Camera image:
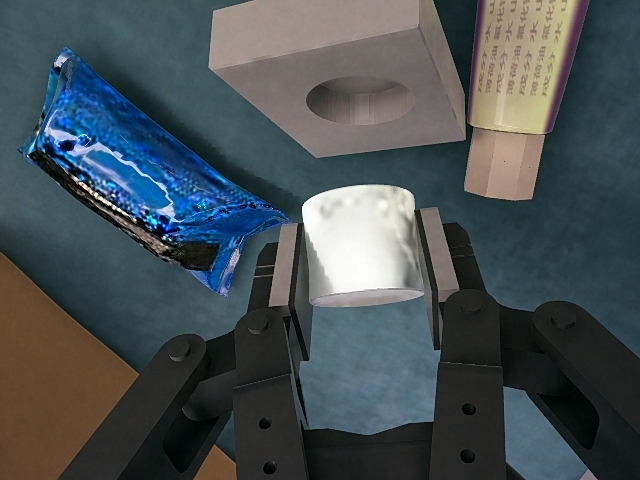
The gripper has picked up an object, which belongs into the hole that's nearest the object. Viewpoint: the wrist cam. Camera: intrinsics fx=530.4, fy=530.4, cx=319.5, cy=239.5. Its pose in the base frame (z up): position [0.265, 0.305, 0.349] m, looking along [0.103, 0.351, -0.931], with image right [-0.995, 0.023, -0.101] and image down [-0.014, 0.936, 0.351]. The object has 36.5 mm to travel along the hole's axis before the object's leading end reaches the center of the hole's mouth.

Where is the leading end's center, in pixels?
x=357, y=203

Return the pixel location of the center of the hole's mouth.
x=359, y=102

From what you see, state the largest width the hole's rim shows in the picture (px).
108 px

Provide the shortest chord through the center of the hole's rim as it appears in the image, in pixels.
49 px

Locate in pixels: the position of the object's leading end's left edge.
x=301, y=208

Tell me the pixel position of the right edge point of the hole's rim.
x=414, y=102

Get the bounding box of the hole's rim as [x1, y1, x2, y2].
[306, 75, 414, 124]

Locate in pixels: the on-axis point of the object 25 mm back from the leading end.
x=365, y=283

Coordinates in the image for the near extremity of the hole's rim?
x=360, y=75

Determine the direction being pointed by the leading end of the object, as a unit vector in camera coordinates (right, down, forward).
[-0.07, -0.97, 0.24]

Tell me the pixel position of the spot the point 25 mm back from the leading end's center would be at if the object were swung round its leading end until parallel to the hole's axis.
x=355, y=284

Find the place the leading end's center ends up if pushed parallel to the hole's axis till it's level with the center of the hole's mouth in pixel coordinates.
x=359, y=94

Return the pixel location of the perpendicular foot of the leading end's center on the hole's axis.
x=357, y=208

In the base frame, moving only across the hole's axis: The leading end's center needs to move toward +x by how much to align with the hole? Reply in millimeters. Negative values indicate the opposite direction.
0

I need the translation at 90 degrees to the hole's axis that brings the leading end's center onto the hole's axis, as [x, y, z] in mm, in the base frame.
[0.2, 3.2, -5.1]

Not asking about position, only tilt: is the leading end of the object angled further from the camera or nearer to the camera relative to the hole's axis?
Further

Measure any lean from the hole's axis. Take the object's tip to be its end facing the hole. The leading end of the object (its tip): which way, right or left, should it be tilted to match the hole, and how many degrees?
Right, 6°

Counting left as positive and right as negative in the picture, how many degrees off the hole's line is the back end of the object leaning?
-6°

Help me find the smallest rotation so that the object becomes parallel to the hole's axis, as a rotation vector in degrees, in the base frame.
[-2, 3, -5]

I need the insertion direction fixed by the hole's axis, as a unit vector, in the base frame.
[0.00, -0.85, -0.53]

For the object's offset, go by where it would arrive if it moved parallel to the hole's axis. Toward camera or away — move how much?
6 mm away from the camera.

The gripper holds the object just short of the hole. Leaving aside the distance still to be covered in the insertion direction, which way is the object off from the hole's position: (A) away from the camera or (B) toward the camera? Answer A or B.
B
